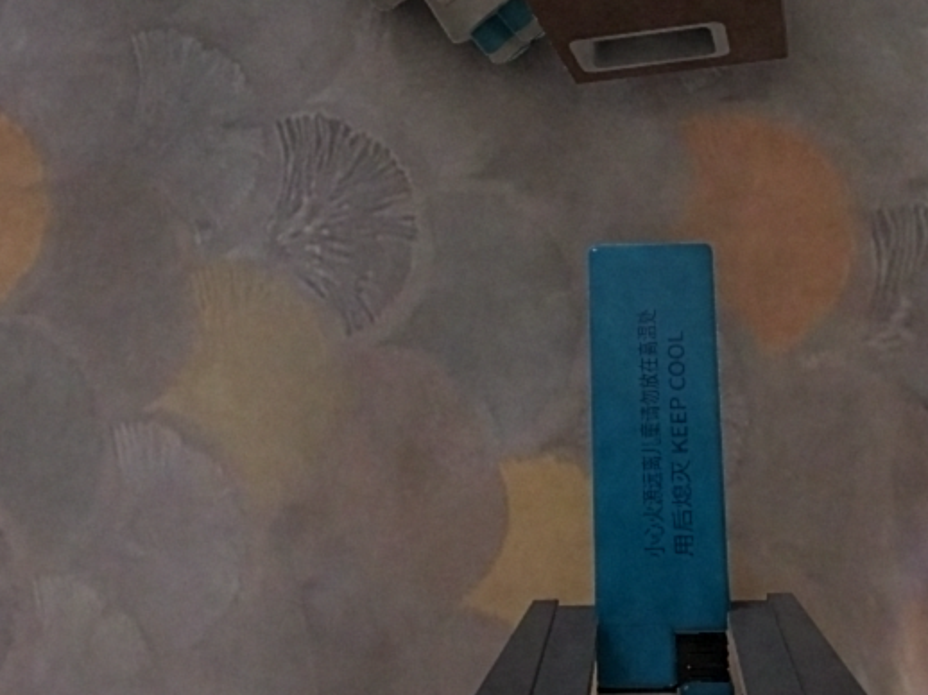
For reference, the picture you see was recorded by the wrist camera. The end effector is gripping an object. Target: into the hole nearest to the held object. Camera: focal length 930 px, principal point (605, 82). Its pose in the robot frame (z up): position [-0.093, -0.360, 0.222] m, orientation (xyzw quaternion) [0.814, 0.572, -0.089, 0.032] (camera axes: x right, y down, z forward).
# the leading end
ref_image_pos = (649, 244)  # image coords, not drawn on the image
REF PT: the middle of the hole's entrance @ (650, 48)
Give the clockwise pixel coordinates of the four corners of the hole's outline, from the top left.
(581, 42), (710, 25), (717, 53), (595, 69)
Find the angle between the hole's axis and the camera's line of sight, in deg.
63.9 degrees
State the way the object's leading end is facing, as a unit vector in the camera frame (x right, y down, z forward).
[-0.03, -0.98, 0.21]
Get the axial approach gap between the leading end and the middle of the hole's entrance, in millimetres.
35.6 mm
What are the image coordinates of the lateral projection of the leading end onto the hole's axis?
(661, 227)
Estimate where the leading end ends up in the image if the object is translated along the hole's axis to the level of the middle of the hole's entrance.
(639, 74)
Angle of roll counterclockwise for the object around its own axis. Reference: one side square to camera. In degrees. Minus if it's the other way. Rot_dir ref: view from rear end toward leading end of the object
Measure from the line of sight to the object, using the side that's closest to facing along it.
-0.3
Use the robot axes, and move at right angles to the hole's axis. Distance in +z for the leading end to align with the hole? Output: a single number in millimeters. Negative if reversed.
10.7
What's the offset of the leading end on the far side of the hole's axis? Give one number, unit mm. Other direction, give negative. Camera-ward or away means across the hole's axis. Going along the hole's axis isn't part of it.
11.9
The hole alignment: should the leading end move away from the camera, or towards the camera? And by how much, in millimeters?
Towards, 11.9 mm
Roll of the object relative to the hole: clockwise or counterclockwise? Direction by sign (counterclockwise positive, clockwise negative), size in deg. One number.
-9.5
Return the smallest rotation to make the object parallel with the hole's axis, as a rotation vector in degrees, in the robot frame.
[-4, -11, 3]
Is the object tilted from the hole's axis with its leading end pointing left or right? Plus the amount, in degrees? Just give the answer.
Right, 1.4 degrees
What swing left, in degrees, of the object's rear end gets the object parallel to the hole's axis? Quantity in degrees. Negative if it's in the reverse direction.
-1.4
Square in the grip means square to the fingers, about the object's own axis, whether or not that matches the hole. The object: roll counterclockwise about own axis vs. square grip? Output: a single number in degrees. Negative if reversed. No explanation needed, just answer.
-0.2
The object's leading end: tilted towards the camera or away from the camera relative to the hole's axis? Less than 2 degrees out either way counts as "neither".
Towards
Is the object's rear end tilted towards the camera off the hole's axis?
No
